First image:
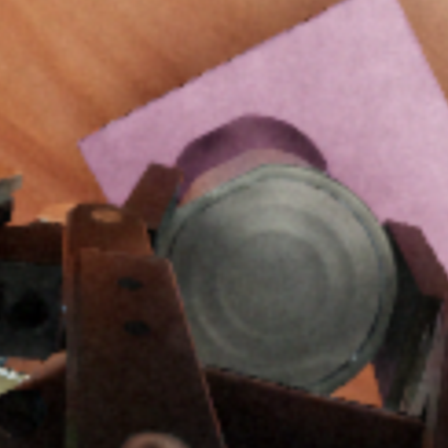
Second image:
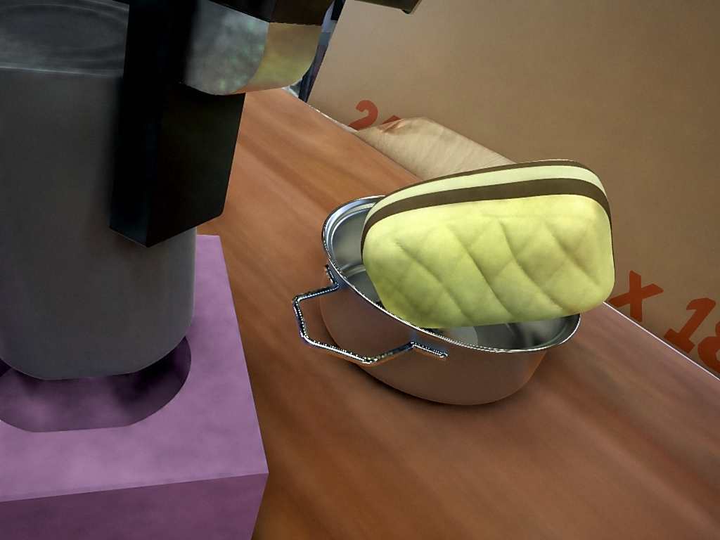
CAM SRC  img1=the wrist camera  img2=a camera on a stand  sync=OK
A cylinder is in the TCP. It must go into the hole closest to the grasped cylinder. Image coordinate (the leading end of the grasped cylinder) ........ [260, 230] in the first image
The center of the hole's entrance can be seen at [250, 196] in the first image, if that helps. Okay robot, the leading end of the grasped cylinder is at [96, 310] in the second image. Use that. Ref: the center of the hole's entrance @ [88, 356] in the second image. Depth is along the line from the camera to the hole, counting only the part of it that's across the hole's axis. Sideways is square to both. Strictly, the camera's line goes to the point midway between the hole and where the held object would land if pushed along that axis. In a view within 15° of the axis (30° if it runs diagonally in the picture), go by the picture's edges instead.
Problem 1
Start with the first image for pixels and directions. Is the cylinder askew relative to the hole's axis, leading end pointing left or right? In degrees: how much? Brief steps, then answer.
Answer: Leading end at [260, 230]
50 mm back along its center line: [269, 270]
If it were straight, that would be at [260, 298]
The difference has a component of 9.3 px right
At about 5.24 px/mm, that's 9.3 / 5.24 = 1.8 mm
Its rear end leans asin(1.8 / 50) = 2° that way, so its leading end points left
So: left, 2 degrees
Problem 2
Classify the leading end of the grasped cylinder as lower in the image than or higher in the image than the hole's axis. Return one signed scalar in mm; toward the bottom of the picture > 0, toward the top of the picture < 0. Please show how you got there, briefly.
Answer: Leading end at [260, 230], hole at [250, 196]
Gap along the axis ≈ 6.9 mm
Pushed straight in, it lands at [260, 223]
Its miss has a component of 27.4 px toward the bottom of the picture
Scale that way ≈ 3.63 px/mm
Offset = 27.4 / 3.63 = 7.5 mm
So: +7.5
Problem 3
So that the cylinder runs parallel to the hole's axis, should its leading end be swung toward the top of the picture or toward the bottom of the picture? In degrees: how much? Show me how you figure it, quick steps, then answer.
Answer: Leading end at [260, 230]
50 mm back along its center line: [269, 270]
If it were straight, that would be at [260, 298]
The difference has a component of 27.7 px toward the top of the picture
At about 4.97 px/mm, that's 27.7 / 4.97 = 5.6 mm
Its rear end leans asin(5.6 / 50) = 6° that way, so its leading end points toward the bottom of the picture
So: up, 6 degrees
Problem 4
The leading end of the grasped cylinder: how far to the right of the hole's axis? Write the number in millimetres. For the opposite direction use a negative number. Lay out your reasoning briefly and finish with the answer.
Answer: Leading end at [260, 230], hole at [250, 196]
Gap along the axis ≈ 6.9 mm
Pushed straight in, it lands at [260, 223]
Its miss has a component of 10.4 px right
Scale that way ≈ 3.77 px/mm
Offset = 10.4 / 3.77 = 2.8 mm
So: +2.8
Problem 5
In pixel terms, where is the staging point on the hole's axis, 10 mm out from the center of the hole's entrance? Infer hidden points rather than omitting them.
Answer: [249, 204]
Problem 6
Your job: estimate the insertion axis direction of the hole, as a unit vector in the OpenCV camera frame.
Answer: [0.05, -0.17, 0.98]
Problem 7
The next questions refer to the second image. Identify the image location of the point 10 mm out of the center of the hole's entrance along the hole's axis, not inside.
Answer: [88, 322]
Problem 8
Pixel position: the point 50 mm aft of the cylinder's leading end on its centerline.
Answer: [70, 101]
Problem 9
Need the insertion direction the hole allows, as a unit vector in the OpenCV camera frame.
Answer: [-0.25, 0.81, 0.52]
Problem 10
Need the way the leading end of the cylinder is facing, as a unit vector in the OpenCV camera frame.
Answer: [-0.20, 0.76, 0.62]
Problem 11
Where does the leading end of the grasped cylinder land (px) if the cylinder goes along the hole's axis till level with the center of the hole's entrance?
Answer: [96, 332]
